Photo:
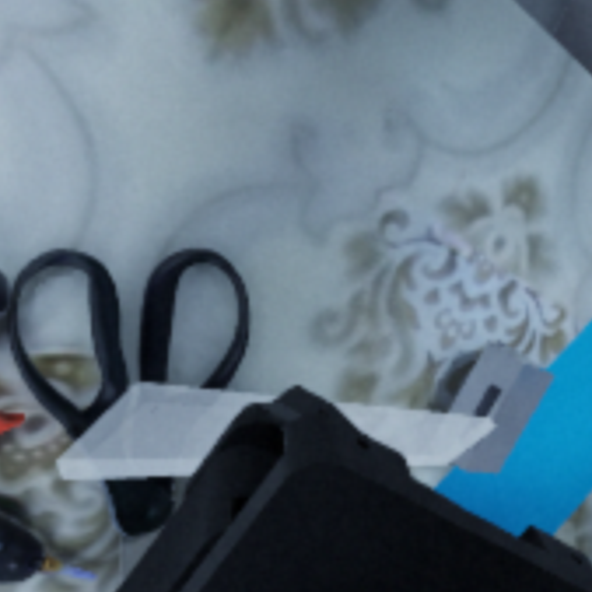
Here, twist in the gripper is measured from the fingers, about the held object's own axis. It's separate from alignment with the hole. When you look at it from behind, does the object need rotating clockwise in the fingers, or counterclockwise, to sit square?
counterclockwise
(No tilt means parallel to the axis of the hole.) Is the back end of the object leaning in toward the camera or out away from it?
toward
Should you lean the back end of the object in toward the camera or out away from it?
away
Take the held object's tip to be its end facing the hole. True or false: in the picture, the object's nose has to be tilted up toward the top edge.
False
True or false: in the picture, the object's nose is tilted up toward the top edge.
True
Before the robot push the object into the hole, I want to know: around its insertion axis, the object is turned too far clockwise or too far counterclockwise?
Too far clockwise
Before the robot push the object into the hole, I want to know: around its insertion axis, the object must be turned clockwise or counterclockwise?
Counterclockwise
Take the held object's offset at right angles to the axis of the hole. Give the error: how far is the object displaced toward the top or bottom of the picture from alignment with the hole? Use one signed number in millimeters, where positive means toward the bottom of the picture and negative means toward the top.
+12 mm
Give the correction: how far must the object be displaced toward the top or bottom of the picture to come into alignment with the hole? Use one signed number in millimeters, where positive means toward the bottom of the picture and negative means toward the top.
-12 mm
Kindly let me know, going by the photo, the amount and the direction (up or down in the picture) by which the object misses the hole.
Down, 12 mm
